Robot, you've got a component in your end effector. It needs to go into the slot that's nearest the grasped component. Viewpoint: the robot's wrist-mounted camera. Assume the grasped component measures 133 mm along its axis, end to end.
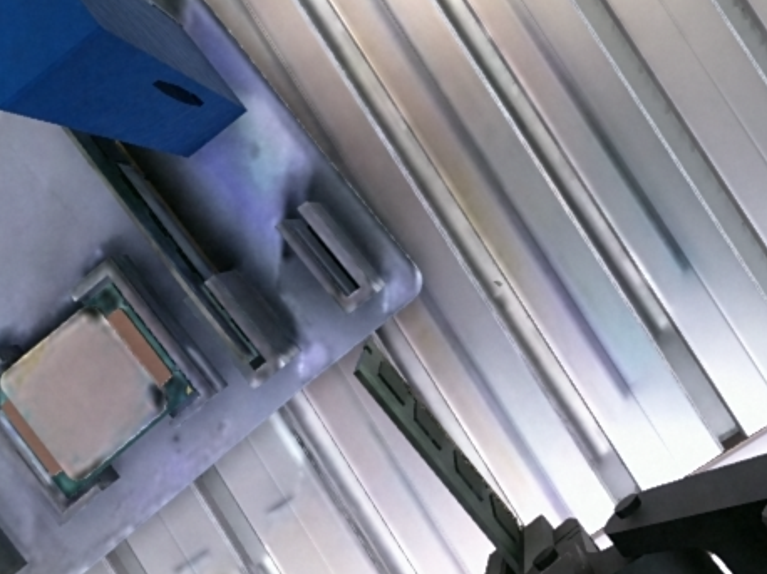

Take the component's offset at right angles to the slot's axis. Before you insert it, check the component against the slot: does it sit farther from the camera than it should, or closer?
Closer
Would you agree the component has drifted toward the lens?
Yes
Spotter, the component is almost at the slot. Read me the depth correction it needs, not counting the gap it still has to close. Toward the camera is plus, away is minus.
-20.5 mm
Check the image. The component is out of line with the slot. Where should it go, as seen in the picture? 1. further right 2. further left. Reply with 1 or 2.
1
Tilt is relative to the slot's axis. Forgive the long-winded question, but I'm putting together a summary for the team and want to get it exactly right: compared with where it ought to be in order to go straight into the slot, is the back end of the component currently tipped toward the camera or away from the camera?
Away
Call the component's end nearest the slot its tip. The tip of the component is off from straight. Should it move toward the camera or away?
away
